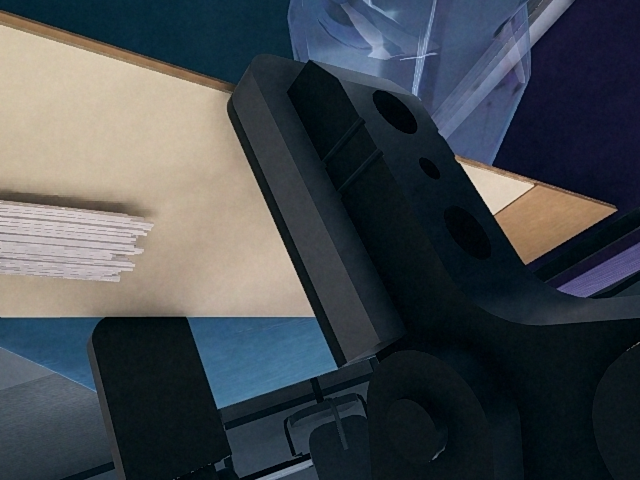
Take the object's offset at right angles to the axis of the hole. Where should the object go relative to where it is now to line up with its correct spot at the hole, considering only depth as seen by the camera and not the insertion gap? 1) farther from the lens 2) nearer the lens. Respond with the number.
2

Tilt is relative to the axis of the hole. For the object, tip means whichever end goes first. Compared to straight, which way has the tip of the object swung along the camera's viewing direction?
Away from the camera

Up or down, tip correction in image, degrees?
Up 8°

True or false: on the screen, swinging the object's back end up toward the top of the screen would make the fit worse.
True

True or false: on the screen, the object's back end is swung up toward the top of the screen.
True
